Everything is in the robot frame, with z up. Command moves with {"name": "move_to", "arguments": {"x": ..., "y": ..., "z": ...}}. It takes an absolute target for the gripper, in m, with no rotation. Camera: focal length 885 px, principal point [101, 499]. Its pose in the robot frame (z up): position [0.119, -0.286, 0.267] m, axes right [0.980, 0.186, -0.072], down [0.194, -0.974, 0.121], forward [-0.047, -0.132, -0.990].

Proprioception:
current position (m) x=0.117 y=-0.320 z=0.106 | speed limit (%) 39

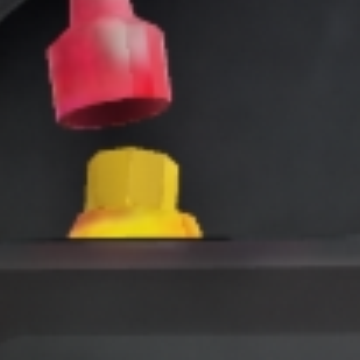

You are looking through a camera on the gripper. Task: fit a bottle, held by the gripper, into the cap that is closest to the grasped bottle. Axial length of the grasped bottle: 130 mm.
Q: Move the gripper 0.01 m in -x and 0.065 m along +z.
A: {"name": "move_to", "arguments": {"x": 0.107, "y": -0.320, "z": 0.171}}
